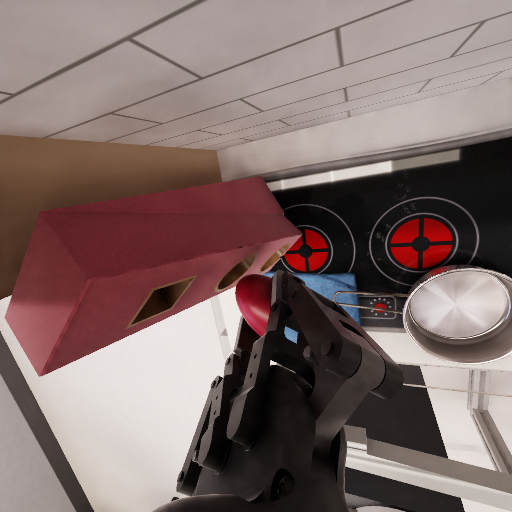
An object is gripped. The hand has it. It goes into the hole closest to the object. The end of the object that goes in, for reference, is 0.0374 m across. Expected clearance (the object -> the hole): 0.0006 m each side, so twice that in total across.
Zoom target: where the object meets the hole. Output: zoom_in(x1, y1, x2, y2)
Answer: zoom_in(180, 200, 300, 320)
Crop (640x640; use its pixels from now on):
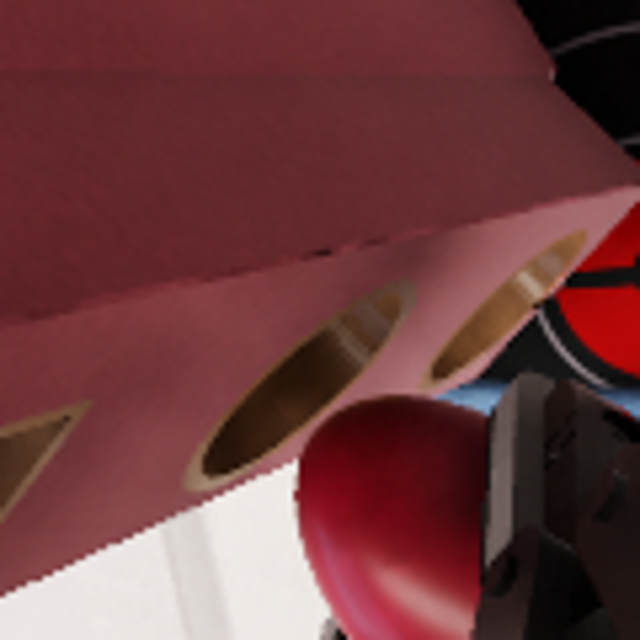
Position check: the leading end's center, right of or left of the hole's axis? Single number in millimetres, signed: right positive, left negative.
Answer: -2.3
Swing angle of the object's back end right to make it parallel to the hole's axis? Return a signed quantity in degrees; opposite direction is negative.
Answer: -6
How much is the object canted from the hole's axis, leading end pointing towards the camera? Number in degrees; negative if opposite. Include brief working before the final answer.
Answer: If it were straight, the object would be seen about 78° from end-on
It's seen about 86° from end-on
Its back end leans 86 - 78 = 8° away from the camera, so its leading end points towards the camera
Final answer: 8
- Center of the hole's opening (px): (304, 387)
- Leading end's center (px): (317, 427)
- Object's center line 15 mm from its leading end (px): (400, 500)
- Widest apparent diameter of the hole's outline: 265 px
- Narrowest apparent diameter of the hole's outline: 61 px
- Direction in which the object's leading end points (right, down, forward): [-0.75, -0.66, 0.08]
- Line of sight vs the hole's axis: 77°
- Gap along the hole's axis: 8.2 mm
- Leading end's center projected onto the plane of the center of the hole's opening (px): (278, 383)
